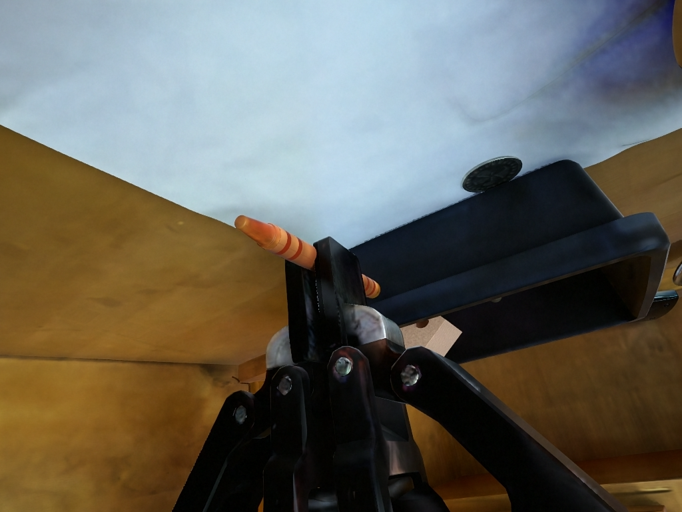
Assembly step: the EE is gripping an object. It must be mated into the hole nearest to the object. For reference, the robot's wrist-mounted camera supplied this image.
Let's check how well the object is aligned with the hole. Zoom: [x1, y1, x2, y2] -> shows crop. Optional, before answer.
[320, 250, 440, 370]
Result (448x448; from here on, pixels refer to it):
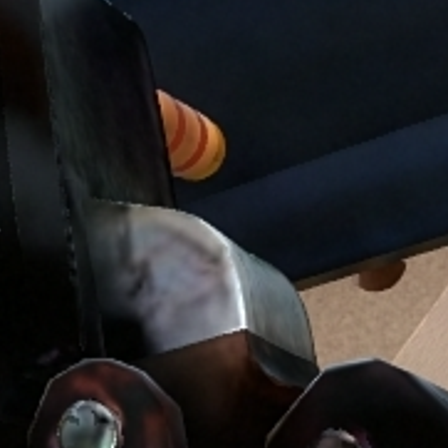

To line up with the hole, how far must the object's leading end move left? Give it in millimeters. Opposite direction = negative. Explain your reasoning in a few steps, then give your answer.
Leading end at (197, 149), hole at (374, 259)
Gap along the axis ≈ 75.2 mm
Pushed straight in, it lands at (383, 266)
Its miss has a component of 8.3 px right
Scale that way ≈ 6.12 px/mm
Offset = 8.3 / 6.12 = 1.4 mm
=> 1.4

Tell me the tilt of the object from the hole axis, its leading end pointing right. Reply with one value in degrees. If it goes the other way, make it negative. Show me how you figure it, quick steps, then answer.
Leading end at (197, 149)
10 mm back along its center line: (160, 131)
If it were straight, that would be at (161, 127)
The difference has a component of 1.4 px left
At about 8.16 px/mm, that's 1.4 / 8.16 = 0.2 mm
Its back end leans asin(0.2 / 10) = 1° that way, so its leading end points right
=> 1

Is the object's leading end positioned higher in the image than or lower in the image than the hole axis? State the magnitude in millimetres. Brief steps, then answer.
Leading end at (197, 149), hole at (374, 259)
Gap along the axis ≈ 75.2 mm
Pushed straight in, it lands at (383, 266)
Its miss has a component of 7.5 px toward the bottom of the picture
Scale that way ≈ 6.25 px/mm
Offset = 7.5 / 6.25 = 1.2 mm
=> 1.2 mm lower

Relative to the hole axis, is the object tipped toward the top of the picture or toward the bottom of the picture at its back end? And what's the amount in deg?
2 degrees down
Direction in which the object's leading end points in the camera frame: [0.47, 0.28, 0.83]
